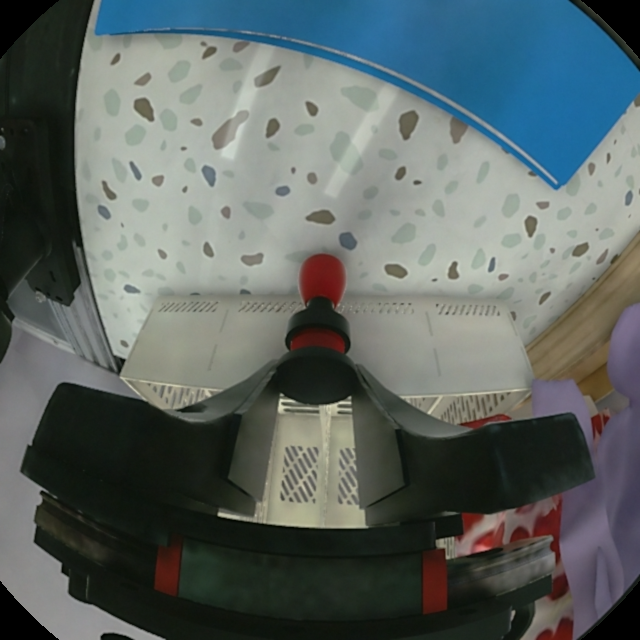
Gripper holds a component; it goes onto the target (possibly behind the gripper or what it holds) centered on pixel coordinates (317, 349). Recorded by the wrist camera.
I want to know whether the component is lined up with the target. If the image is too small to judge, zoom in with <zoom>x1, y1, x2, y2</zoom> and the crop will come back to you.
<zoom>210, 250, 380, 420</zoom>
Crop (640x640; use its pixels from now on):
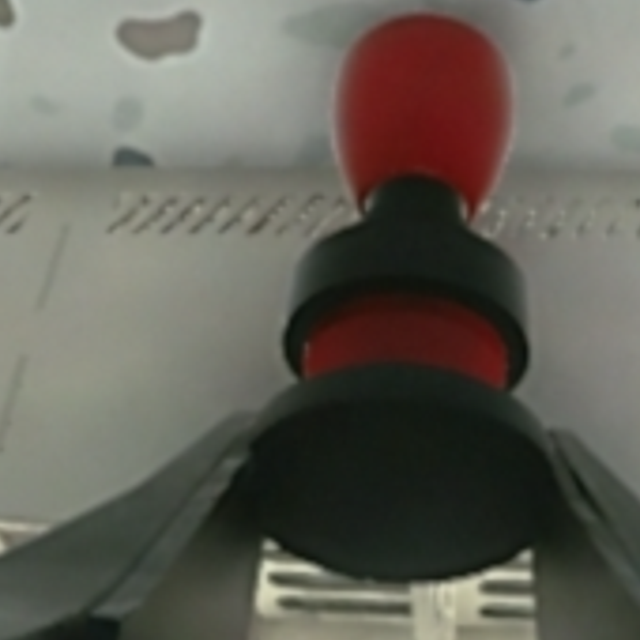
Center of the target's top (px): [404, 375]
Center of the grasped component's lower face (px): [400, 464]
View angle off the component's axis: 53°
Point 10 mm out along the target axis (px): [399, 430]
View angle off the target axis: 55°
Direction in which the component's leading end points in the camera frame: [0.04, -0.67, 0.75]
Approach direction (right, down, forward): [0.05, -0.76, 0.65]
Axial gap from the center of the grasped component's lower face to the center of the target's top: 24 mm
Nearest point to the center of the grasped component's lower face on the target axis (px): [393, 515]
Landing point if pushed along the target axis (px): [410, 317]
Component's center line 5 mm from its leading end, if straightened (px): [397, 498]
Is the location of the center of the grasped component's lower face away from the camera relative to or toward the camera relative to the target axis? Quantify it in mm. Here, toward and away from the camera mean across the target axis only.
Toward, 15 mm
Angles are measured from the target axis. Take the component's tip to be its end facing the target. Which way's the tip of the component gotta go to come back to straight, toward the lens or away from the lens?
Toward
